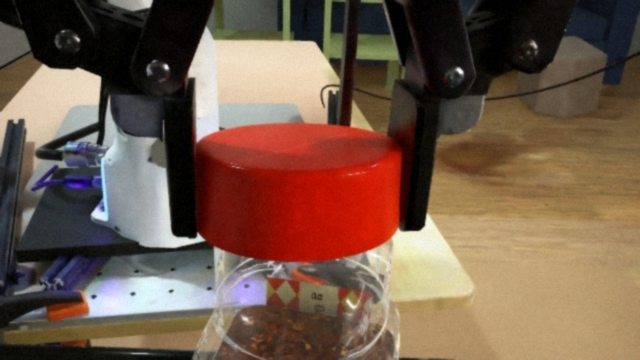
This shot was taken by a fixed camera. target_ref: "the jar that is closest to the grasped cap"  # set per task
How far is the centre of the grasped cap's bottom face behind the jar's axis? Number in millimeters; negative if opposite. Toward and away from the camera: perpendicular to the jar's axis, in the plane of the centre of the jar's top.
+1
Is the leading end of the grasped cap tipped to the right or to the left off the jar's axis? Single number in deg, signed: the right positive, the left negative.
+1
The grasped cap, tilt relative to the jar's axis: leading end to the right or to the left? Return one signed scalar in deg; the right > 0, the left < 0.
+1
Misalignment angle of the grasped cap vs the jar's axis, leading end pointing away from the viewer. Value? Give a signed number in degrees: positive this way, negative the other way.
-9
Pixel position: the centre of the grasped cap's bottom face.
(297, 219)
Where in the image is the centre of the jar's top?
(303, 239)
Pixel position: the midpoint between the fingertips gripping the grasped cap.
(295, 230)
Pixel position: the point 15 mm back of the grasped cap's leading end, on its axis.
(297, 167)
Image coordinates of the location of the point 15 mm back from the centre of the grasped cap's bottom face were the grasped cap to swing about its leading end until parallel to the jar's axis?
(298, 170)
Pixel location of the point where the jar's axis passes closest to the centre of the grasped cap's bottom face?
(304, 222)
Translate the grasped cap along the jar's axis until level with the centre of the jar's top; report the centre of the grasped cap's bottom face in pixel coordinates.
(296, 236)
